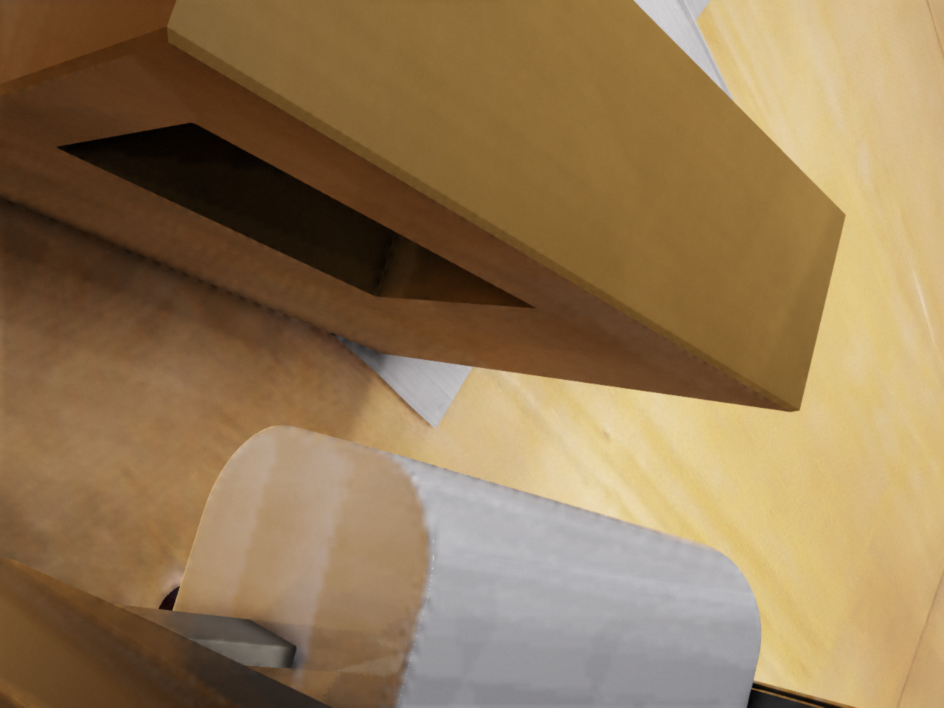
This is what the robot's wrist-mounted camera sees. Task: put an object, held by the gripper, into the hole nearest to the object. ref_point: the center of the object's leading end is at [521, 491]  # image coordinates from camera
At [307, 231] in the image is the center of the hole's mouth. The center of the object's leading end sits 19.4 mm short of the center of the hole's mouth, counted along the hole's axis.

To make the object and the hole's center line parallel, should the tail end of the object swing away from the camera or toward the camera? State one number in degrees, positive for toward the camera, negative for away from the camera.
1
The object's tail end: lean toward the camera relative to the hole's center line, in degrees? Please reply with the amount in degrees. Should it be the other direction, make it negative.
-1
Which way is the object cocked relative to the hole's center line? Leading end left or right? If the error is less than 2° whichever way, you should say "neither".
neither
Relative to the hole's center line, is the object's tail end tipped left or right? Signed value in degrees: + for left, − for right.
-1
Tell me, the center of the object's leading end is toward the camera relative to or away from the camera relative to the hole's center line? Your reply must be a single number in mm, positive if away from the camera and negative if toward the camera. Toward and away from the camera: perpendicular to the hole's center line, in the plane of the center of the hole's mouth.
-14.9
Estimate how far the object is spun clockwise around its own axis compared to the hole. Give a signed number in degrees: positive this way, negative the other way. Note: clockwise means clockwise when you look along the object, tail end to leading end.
-1
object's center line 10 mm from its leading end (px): [490, 607]
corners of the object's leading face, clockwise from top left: [256, 416], [421, 460], [745, 554], [579, 508]
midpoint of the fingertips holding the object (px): [326, 647]
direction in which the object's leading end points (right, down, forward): [0.27, -0.95, 0.13]
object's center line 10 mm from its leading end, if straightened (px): [488, 607]
